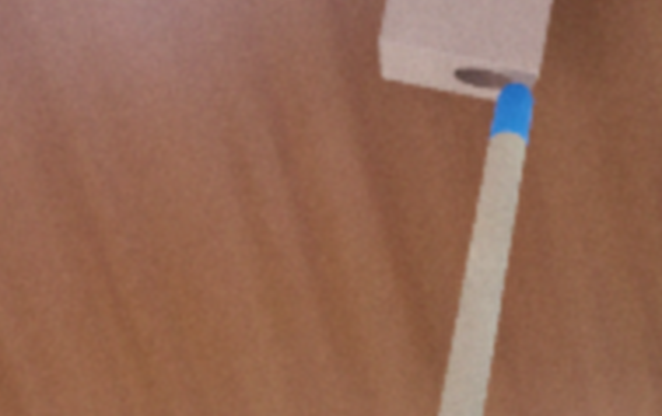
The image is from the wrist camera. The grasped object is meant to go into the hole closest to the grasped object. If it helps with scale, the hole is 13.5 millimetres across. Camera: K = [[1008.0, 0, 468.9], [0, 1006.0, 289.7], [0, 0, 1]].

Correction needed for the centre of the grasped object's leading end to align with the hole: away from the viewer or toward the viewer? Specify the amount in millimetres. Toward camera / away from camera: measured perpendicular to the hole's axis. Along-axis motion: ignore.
Unclear from this view: somewhere between 3.0 mm toward and 8.0 mm away. A closer look or another angle would help.
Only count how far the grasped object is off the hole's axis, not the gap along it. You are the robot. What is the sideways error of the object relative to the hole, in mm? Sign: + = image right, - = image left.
+7.7 mm
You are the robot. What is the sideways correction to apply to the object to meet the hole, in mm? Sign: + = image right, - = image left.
-7.7 mm
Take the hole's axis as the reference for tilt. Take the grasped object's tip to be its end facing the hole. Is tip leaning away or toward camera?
away
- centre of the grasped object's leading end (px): (516, 91)
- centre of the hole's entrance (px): (483, 78)
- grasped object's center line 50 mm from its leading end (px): (483, 285)
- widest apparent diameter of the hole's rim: 62 px
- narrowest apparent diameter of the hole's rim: 19 px
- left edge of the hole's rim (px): (453, 73)
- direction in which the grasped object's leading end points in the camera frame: [0.15, -0.85, 0.50]
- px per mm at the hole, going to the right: 4.6
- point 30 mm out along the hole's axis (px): (459, 211)
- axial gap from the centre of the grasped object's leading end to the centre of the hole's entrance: 1.5 mm
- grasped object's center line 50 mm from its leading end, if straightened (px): (476, 315)
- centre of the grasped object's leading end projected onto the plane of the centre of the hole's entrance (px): (517, 85)
